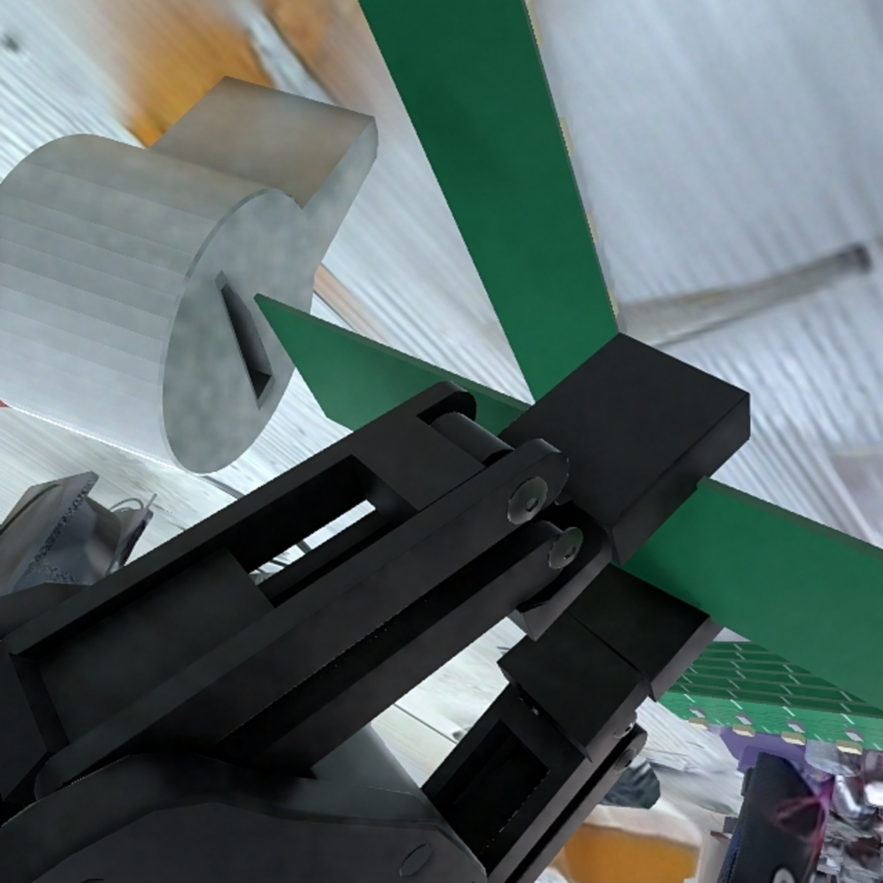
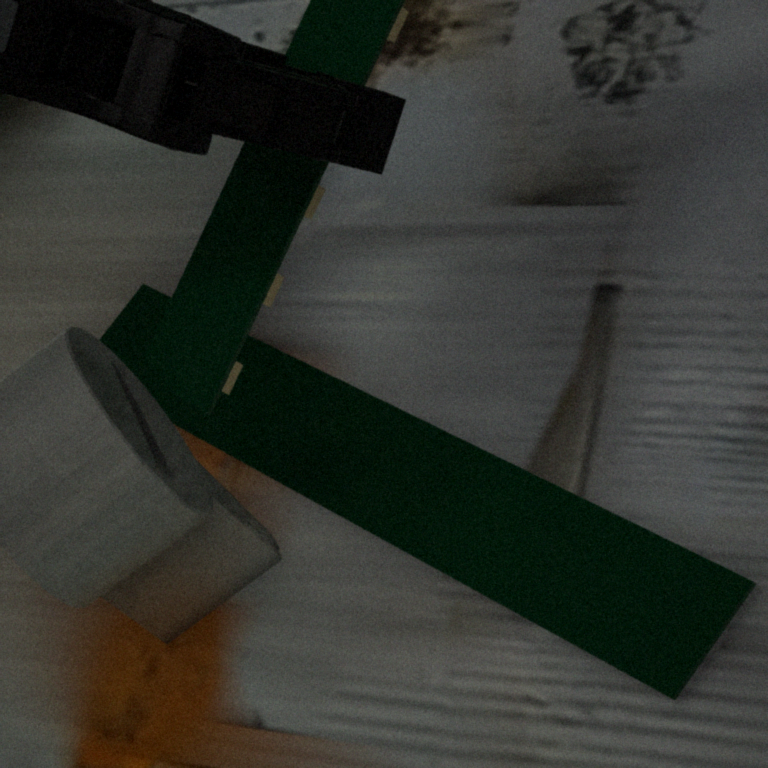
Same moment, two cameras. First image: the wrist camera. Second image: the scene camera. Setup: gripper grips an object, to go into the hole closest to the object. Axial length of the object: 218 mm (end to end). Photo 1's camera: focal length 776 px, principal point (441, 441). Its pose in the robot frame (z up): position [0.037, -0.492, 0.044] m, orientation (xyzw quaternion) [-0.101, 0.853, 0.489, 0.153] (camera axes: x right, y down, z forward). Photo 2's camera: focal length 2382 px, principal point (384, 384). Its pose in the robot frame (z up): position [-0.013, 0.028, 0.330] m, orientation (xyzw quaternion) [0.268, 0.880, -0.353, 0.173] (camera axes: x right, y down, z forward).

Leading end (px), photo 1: (297, 356)
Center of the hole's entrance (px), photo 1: (249, 338)
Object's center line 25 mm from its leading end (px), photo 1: (391, 399)
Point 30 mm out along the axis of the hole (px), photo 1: (399, 389)
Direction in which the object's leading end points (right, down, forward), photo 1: [-0.72, -0.35, 0.60]
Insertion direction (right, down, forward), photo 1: [-0.93, -0.32, 0.16]
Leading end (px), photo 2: (176, 394)
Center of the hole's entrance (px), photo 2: (141, 419)
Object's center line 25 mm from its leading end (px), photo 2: (222, 296)
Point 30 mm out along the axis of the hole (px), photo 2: (244, 341)
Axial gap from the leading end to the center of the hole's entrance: 9.9 mm
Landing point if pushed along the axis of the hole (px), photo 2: (142, 420)
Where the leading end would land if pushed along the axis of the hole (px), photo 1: (249, 339)
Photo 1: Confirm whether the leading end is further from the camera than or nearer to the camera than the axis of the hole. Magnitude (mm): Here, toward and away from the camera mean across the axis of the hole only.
0.3 mm further
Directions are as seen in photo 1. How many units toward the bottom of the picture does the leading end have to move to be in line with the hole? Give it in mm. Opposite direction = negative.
-0.2
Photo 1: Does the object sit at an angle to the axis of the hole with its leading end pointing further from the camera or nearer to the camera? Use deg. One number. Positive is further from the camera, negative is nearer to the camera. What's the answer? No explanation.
28
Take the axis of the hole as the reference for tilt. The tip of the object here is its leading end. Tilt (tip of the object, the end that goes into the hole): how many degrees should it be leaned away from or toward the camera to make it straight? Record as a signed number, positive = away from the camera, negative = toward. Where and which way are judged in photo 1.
-28°
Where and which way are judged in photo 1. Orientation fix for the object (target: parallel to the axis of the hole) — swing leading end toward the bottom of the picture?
Yes
